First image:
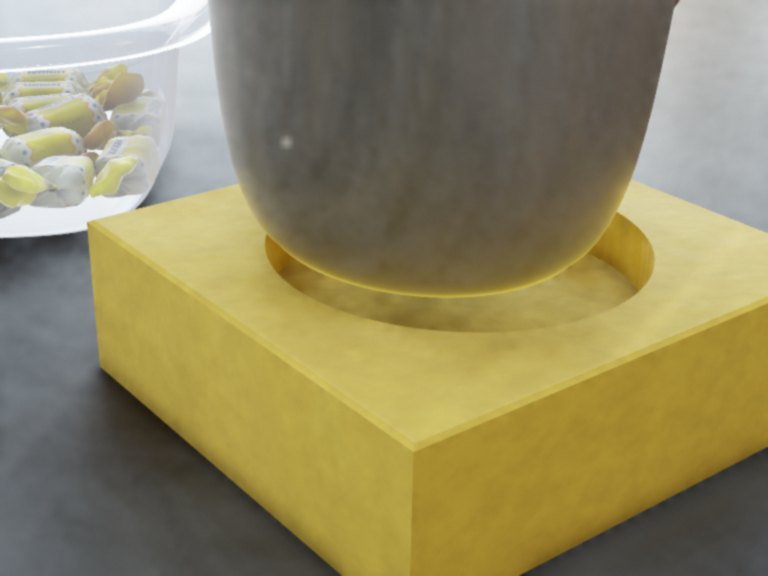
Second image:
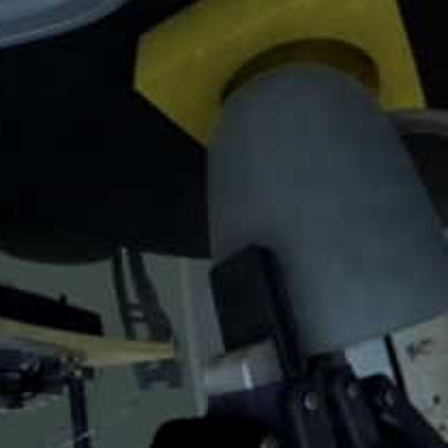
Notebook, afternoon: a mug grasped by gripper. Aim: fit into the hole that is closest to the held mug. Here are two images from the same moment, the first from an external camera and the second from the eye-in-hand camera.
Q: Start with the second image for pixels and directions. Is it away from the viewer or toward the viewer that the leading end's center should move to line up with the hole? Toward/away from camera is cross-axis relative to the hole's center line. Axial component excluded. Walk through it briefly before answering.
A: The second image: leading end at (290, 111), hole at (302, 102)
The first image: leading end at (425, 223), hole at (458, 241)
Let g be the gap along the axis, d the offset away from the second image's camera, and s the offset to the right in the second image
s ≈ -6.8 mm
In the second image it looks 2.2 mm out along the axis: 0.77 g + 0.63 d + 0.01 s = 2.2
In the first image it looks 3.3 mm out along the axis: 0.92 g - 0.36 d + 0.19 s = 3.3
Solving: g = 4.3 mm, d = -1.7 mm
=> Away

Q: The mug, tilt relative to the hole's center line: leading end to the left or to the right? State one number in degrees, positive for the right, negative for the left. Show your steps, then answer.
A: Leading end at (290, 111)
50 mm back along its center line: (317, 209)
If it were straight, that would be at (314, 206)
The difference has a component of 1.4 px to the right
At about 2.51 px/mm, that's 1.4 / 2.51 = 0.6 mm
Its tail end leans asin(0.6 / 50) = 1° that way, so its leading end points to the left
=> -1

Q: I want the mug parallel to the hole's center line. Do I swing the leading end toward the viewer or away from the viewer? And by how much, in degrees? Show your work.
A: Leading end at (290, 111)
50 mm back along its center line: (317, 209)
If it were straight, that would be at (314, 206)
The difference has a component of 2.8 px away from the viewer
At about 1.01 px/mm, that's 2.8 / 1.01 = 2.8 mm
Its tail end leans asin(2.8 / 50) = 3° that way, so its leading end points toward the viewer
=> Away, 3°
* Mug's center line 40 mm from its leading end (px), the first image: (438, 32)
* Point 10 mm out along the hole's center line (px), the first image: (460, 196)
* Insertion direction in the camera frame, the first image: [-0.01, 0.90, 0.44]
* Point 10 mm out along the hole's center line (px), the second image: (307, 119)
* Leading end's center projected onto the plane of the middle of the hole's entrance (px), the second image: (288, 104)
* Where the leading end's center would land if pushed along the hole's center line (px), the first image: (424, 243)
